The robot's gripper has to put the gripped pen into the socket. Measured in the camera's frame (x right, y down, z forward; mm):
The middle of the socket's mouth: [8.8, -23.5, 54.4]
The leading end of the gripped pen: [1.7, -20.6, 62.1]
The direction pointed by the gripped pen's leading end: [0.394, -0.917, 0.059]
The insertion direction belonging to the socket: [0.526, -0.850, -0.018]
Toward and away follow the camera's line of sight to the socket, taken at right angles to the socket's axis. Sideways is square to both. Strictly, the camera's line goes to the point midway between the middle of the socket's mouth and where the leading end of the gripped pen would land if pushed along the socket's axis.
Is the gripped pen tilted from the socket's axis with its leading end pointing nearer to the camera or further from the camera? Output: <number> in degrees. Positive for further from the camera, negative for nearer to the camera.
5

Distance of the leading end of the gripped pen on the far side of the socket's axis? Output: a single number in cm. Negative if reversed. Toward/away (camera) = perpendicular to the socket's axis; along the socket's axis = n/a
0.8

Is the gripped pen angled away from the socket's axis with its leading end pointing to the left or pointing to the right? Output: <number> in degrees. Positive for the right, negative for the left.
-8

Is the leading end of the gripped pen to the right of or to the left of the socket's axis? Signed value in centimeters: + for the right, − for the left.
-0.4
